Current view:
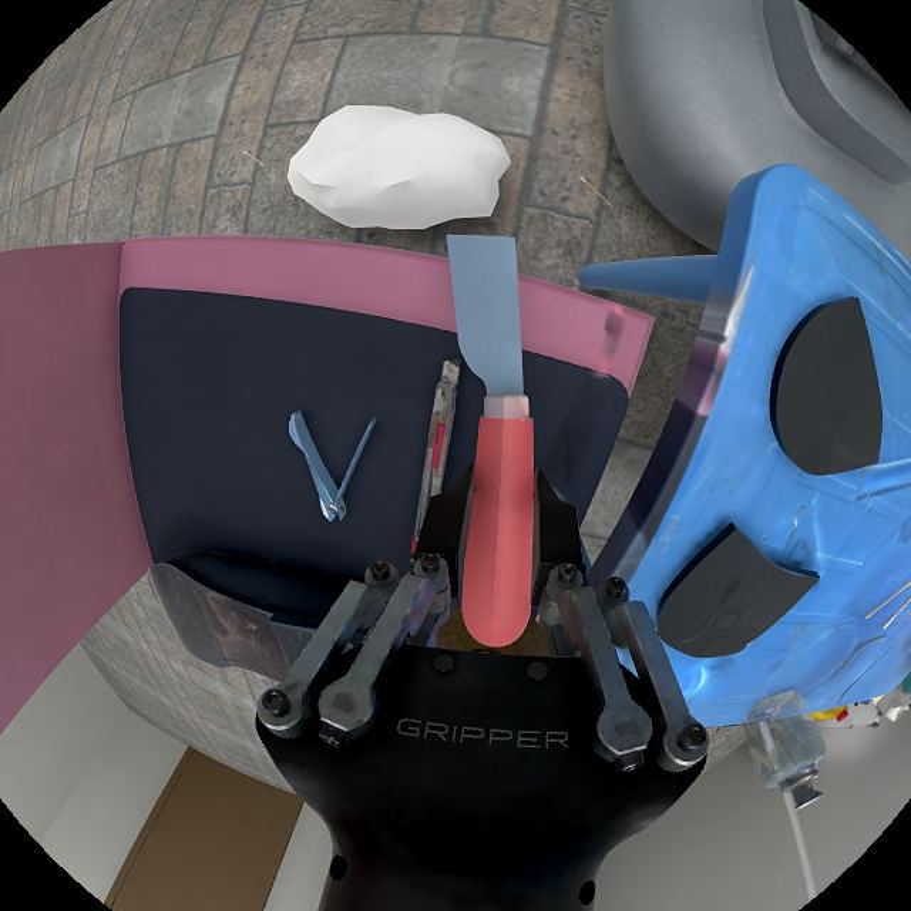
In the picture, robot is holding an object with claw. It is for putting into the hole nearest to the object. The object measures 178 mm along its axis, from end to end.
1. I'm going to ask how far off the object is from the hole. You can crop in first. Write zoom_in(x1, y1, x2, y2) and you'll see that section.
zoom_in(360, 430, 690, 760)
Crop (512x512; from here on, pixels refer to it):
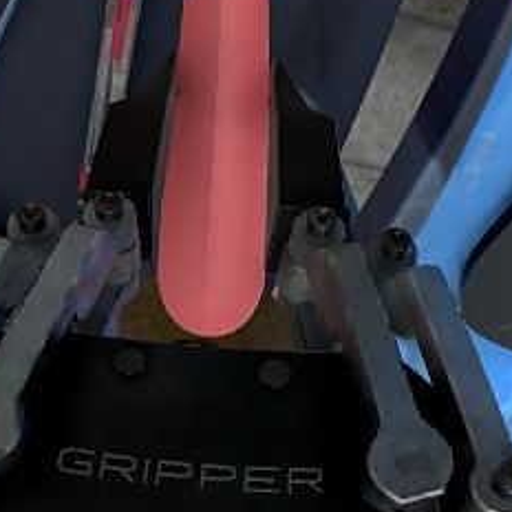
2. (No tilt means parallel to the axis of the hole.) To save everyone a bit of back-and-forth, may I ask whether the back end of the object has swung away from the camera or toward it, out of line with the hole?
Away
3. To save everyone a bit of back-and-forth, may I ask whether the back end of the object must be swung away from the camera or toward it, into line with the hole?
Toward
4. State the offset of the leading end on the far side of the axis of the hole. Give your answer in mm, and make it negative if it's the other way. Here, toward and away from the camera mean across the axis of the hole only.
-2.7
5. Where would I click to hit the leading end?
[207, 325]
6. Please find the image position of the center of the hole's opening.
[206, 349]
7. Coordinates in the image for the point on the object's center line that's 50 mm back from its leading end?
[214, 180]
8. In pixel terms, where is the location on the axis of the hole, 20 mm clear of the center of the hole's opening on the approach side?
[218, 310]
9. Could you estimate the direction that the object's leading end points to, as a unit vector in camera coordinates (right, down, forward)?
[0.01, 0.98, 0.20]
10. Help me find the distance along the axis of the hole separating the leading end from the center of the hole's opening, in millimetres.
15.2 mm
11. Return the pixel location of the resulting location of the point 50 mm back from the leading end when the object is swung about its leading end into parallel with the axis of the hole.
[242, 202]
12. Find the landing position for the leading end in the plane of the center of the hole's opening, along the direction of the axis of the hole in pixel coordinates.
[199, 353]
